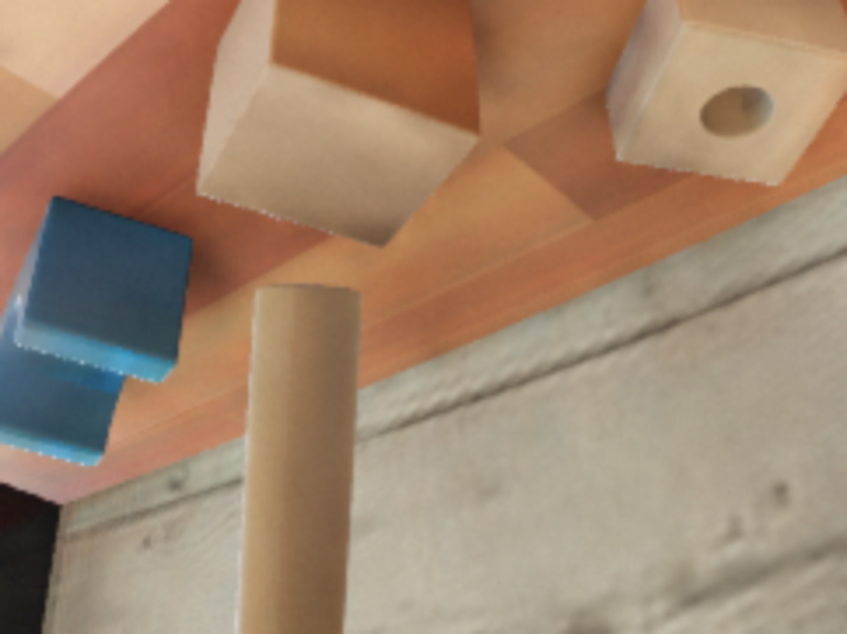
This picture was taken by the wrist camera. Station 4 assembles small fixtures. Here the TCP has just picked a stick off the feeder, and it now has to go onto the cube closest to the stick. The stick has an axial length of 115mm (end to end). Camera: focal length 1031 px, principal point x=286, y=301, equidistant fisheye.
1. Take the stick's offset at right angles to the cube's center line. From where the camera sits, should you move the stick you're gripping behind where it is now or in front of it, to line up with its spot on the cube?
In front

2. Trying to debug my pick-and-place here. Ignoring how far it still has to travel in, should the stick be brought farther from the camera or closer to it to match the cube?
Closer

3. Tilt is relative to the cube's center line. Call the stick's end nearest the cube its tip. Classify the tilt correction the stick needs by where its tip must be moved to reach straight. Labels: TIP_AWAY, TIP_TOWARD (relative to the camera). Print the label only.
TIP_AWAY

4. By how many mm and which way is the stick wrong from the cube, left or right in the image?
2.3 mm left

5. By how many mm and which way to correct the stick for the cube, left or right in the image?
2.3 mm right

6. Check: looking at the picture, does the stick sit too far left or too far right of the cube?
Too far left
